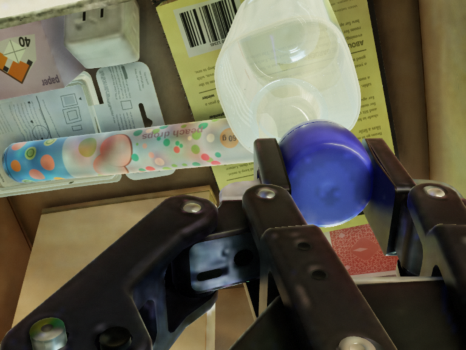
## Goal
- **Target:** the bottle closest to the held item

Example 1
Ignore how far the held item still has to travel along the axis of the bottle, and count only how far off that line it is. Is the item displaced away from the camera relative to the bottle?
No
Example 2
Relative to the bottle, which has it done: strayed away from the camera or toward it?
toward
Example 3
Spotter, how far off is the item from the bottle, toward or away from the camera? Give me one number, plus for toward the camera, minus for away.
+3.1 mm
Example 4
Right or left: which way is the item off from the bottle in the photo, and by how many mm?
Right, 9.2 mm
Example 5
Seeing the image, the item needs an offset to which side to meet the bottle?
The left
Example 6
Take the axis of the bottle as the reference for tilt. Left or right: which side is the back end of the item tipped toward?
Right
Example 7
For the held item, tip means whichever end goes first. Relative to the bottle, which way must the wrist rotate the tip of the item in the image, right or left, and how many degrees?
Right, 7.3 degrees
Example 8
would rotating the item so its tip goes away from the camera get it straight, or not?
no
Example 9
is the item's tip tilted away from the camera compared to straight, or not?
yes
